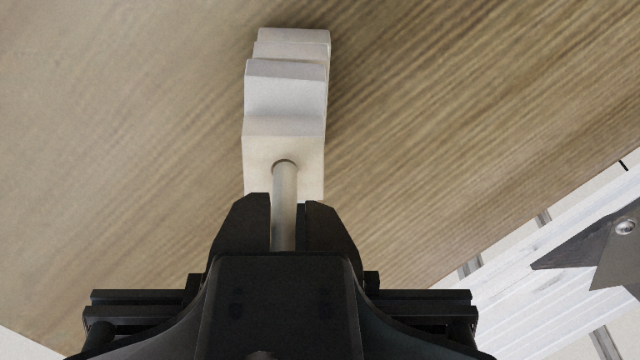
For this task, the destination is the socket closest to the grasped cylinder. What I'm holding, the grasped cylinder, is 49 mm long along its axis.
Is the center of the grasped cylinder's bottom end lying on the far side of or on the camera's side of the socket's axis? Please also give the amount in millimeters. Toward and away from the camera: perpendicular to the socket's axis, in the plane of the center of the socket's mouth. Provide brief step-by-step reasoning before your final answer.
Leading end at (285, 171), socket at (284, 170)
Gap along the axis ≈ 2.8 mm
Pushed straight in, it lands at (285, 166)
Its miss has a component of 3.5 px towards the camera
Scale that way ≈ 2.21 px/mm
Offset = 3.5 / 2.21 = 1.6 mm
Final answer: camera's side, 1.6 mm

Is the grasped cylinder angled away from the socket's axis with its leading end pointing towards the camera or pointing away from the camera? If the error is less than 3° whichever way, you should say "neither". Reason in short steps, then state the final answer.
If it were straight, the grasped cylinder would be seen about 36° from end-on
It's seen about 36° from end-on
Its tail end leans 36 - 36 = 0°
Final answer: neither

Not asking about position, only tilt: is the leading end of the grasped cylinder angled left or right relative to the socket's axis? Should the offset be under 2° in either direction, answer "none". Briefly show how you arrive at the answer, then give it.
Leading end at (285, 171)
30 mm back along its center line: (283, 225)
If it were straight, that would be at (283, 225)
The difference has a component of 0.3 px right
At about 3.08 px/mm, that's 0.3 / 3.08 = 0.1 mm
Its tail end leans asin(0.1 / 30) = 0° that way
Final answer: none

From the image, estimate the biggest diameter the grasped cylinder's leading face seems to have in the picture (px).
24 px

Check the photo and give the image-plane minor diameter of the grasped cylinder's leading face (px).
19 px

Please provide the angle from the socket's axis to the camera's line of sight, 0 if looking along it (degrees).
36°

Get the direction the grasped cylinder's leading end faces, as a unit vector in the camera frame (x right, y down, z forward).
[-0.03, -0.60, 0.80]
